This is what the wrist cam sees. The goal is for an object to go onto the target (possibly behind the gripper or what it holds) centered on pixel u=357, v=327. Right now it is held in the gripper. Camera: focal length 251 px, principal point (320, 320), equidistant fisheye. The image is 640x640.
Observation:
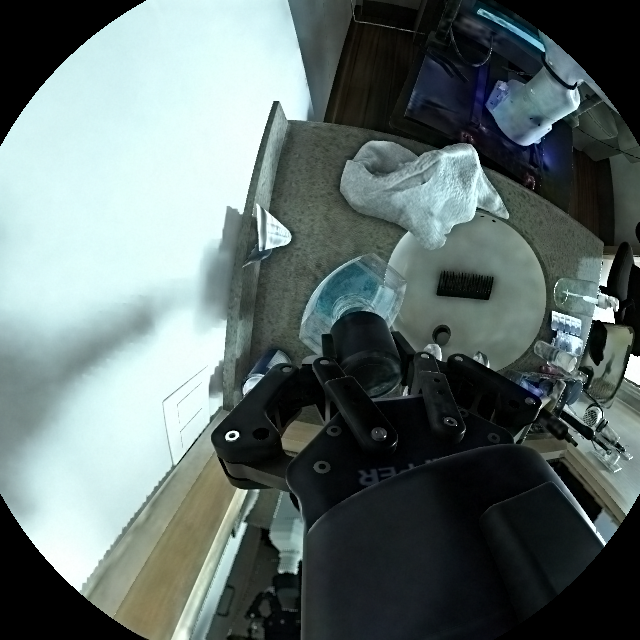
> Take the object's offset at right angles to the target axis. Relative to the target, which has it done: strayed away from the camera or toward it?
away

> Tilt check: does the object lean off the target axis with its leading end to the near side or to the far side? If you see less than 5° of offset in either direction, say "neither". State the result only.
near side

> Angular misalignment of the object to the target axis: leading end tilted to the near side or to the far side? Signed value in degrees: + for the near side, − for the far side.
21

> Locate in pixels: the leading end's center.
(359, 335)

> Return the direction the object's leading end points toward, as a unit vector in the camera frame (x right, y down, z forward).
[-0.03, -0.54, 0.84]

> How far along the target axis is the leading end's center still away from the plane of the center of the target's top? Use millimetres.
Hard to tell from nearly end-on: roughly 2 to 21 mm. A look from the side would settle it.

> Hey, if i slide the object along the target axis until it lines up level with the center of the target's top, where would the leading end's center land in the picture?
(358, 331)

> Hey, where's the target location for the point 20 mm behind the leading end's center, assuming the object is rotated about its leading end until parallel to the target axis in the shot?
(361, 344)
